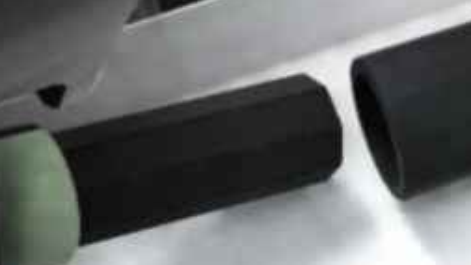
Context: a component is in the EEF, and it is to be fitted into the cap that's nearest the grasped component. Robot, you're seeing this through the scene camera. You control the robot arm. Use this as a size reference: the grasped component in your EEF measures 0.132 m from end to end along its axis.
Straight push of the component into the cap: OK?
Not yet. Tilt the component's back end 4° down in the image and 19° farther from the camera, pivoting on its leading end. Shift the component 3 mm down in the image and 4 mm closer to the camera. Then slide it straight in.
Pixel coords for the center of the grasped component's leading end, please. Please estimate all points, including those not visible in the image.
[314, 127]
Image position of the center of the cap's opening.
[376, 130]
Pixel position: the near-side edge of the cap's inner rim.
[388, 126]
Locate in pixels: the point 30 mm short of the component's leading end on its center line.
[98, 181]
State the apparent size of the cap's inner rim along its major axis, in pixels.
122 px
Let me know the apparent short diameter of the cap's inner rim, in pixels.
24 px
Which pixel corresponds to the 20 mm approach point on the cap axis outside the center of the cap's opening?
[224, 182]
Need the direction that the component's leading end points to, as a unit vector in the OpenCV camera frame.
[0.81, -0.20, 0.55]
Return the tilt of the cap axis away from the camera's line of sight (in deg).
78°
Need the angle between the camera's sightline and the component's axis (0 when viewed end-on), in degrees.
61°
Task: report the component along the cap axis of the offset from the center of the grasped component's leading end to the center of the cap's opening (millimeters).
7 mm
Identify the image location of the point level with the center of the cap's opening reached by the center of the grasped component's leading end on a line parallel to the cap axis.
[363, 110]
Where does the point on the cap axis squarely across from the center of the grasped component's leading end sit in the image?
[327, 147]
